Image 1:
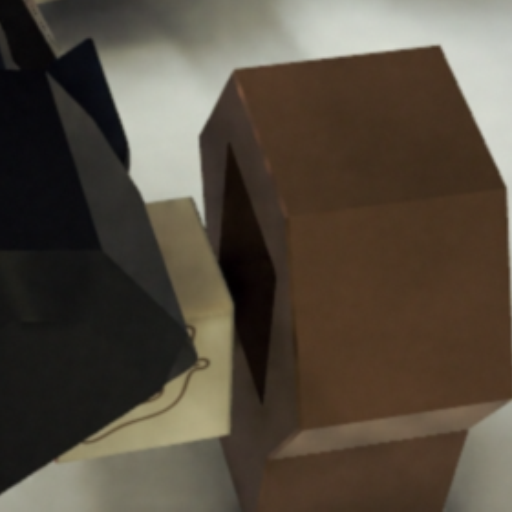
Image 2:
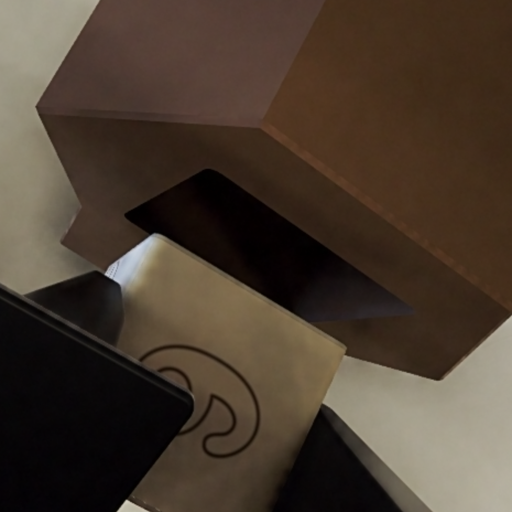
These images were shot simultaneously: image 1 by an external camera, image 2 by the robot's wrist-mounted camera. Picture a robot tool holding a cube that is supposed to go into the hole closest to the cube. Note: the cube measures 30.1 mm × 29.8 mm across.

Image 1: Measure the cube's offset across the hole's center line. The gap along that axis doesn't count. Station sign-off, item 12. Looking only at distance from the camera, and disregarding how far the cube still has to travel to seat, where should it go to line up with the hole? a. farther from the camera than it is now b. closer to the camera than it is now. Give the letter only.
b
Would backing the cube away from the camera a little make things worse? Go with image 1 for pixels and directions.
Yes
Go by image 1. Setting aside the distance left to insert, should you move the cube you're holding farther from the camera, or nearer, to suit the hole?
Nearer
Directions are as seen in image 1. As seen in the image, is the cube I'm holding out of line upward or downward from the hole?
downward
